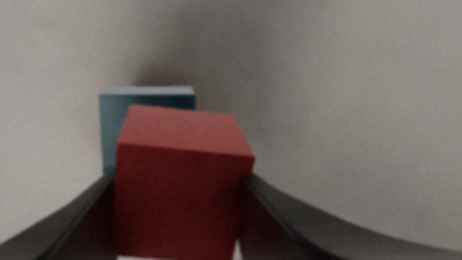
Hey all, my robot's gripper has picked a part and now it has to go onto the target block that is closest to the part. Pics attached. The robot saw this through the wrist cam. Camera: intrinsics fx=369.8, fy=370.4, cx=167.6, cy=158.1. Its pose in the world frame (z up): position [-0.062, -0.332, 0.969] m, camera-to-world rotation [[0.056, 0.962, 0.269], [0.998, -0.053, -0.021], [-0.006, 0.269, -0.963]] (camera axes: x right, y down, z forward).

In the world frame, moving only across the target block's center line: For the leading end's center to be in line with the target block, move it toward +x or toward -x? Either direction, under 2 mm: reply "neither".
-x

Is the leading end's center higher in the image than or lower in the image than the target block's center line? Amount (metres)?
Lower, 0.004 m

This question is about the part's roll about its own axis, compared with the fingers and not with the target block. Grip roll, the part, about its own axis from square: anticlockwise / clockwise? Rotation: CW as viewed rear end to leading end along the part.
Clockwise

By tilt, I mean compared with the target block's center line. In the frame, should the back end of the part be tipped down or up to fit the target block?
up

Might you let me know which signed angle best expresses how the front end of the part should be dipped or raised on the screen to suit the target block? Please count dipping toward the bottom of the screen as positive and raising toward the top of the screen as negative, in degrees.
+8.7°

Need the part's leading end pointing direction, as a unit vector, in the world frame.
[-0.15, 0.01, -0.99]

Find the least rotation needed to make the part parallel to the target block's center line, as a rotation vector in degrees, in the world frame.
[0, -9, 0]

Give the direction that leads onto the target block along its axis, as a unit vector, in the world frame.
[0.00, 0.00, -1.00]

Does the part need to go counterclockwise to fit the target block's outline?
Yes

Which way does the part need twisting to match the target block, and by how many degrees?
Counterclockwise, 6.4°

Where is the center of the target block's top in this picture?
[148, 141]

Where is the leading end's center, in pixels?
[176, 156]

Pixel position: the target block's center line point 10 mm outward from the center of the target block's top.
[146, 147]

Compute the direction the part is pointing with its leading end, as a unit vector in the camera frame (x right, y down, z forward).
[0.00, -0.41, 0.91]

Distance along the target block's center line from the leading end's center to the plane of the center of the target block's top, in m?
Unclear when looking along the axis: about 0.000 to 0.014 m. A look from the side would settle it.

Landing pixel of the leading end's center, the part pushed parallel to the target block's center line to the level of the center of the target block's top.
[176, 150]
